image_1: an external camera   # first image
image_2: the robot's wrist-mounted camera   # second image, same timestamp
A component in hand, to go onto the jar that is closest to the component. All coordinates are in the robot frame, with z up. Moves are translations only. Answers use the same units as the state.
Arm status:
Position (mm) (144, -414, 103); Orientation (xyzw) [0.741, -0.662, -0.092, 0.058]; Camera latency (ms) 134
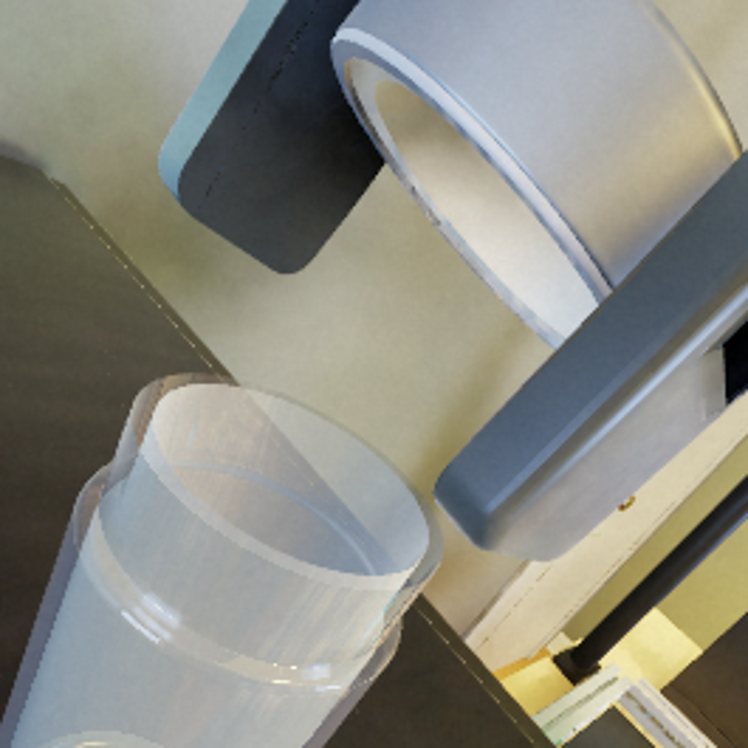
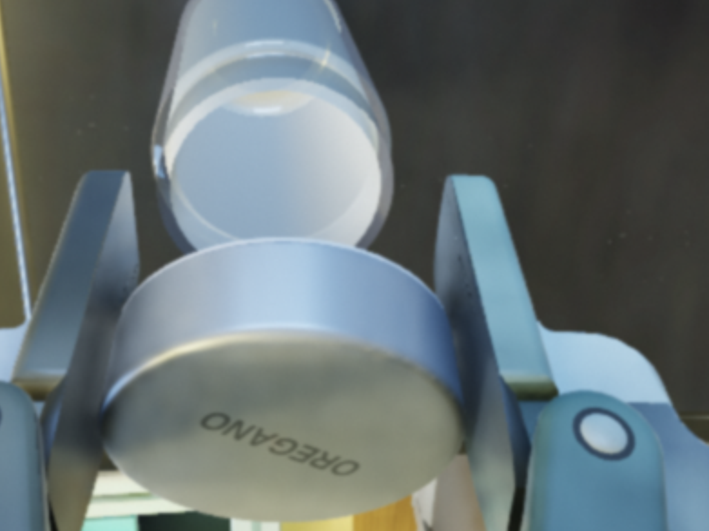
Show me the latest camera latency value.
134 ms
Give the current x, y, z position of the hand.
(144, -414, 103)
